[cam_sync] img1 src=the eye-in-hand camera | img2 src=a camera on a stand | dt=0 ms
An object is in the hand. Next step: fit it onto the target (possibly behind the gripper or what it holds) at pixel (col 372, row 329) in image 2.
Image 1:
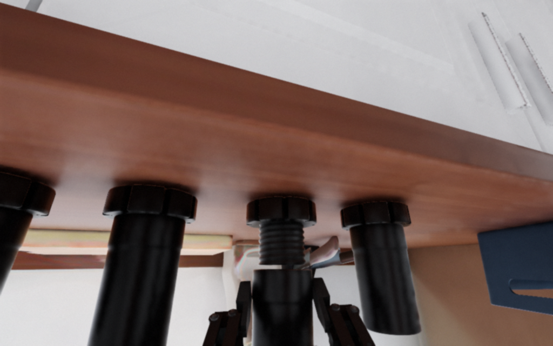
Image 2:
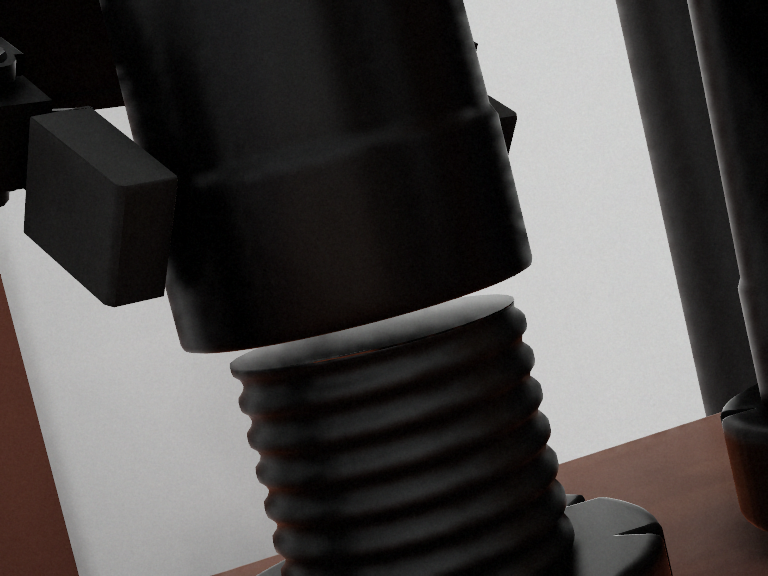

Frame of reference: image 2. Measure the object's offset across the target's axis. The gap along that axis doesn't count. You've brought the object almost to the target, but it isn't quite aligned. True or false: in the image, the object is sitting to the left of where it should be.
True

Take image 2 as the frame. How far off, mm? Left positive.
1 mm

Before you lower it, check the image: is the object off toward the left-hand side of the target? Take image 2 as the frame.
Yes

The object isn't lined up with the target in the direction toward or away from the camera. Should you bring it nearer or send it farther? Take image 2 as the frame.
Nearer

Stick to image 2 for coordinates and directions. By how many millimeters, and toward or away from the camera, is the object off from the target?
2 mm away from the camera.
